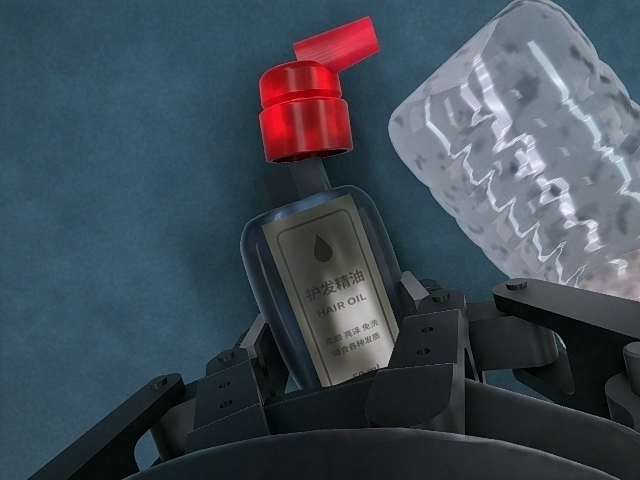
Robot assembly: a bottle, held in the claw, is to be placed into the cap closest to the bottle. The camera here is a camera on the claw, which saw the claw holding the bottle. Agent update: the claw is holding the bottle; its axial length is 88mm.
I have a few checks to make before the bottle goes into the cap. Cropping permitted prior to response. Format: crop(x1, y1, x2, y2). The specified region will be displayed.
crop(110, 40, 460, 390)
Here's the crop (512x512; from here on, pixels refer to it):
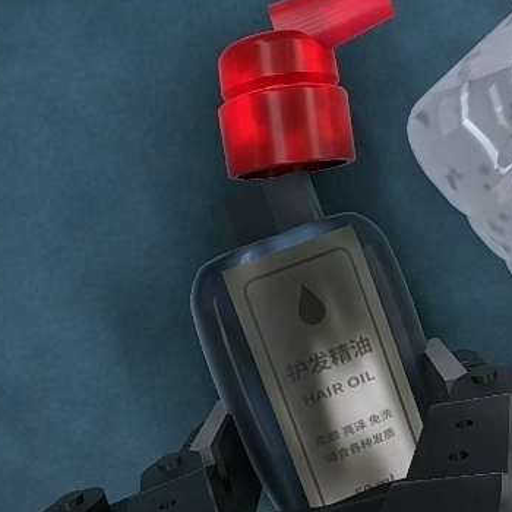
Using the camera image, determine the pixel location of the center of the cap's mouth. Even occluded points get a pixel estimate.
[292, 169]
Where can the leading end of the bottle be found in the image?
[257, 188]
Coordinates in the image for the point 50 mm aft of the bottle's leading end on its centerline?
[326, 375]
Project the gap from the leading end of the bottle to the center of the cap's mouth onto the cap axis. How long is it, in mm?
3 mm
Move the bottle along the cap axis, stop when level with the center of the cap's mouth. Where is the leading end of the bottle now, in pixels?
[255, 175]
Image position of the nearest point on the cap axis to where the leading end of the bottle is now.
[294, 182]
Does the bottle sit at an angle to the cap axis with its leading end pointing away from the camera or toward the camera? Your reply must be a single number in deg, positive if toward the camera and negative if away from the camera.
-1
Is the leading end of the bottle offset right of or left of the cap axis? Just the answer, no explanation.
Left
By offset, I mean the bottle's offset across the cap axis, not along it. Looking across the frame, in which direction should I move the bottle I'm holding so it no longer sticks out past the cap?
To the right.
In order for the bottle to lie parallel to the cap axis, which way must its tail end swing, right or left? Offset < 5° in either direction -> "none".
Left
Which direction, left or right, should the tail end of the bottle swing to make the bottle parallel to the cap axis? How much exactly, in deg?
Left, 11°
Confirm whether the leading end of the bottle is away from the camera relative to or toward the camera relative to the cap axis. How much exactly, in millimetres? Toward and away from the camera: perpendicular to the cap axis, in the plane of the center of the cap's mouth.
Can't tell exactly from this view: somewhere between 2 mm toward and 12 mm away. I'd look again from closer, or from another side.
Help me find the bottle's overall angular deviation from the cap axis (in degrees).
11°
